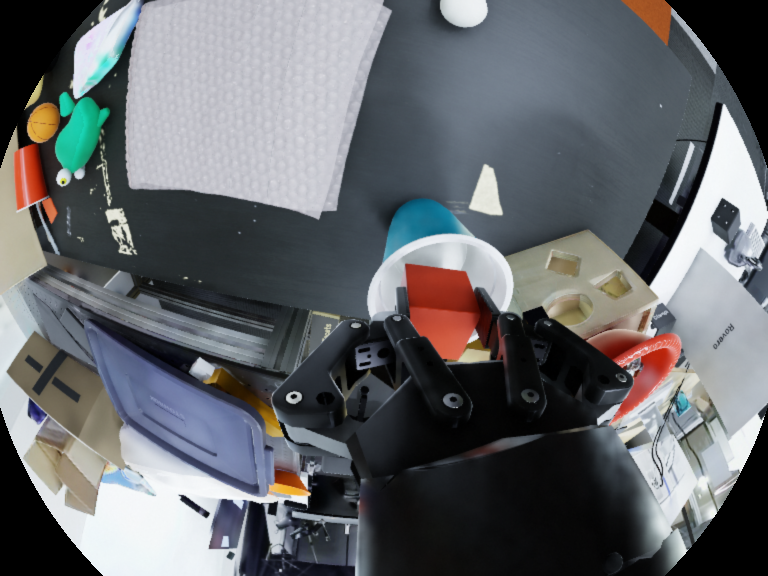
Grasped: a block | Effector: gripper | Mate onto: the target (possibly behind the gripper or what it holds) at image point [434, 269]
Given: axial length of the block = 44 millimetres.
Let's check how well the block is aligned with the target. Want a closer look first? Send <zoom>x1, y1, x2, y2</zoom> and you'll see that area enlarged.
<zoom>360, 230, 470, 340</zoom>
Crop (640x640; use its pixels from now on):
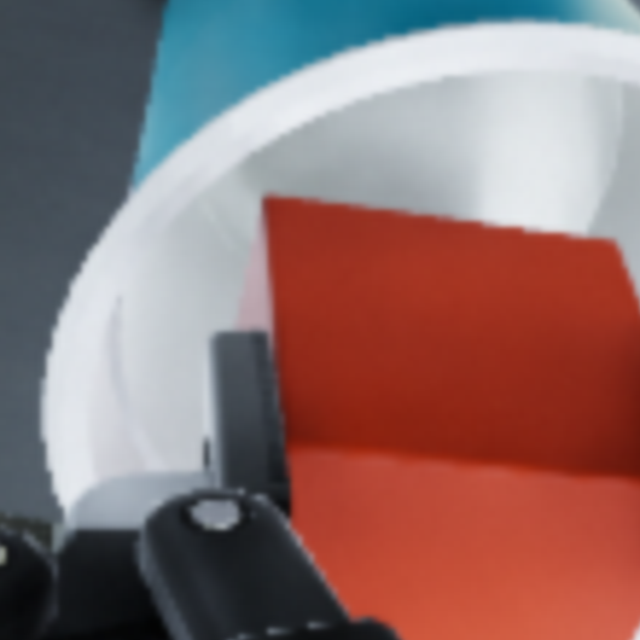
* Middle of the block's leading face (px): (403, 358)
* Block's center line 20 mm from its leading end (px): (423, 467)
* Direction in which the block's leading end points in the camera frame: [0.01, -0.61, 0.79]
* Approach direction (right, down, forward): [-0.01, -0.60, 0.80]
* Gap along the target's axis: 24.1 mm
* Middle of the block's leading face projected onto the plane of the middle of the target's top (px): (379, 250)

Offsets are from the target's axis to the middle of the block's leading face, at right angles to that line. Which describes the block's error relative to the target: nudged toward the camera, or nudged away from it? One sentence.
It's nudged away from the camera.

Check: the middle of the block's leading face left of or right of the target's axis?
Left

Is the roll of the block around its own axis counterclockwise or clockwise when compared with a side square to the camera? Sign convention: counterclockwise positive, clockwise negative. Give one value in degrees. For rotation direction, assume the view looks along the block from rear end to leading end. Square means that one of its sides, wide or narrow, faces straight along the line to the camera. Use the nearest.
-21
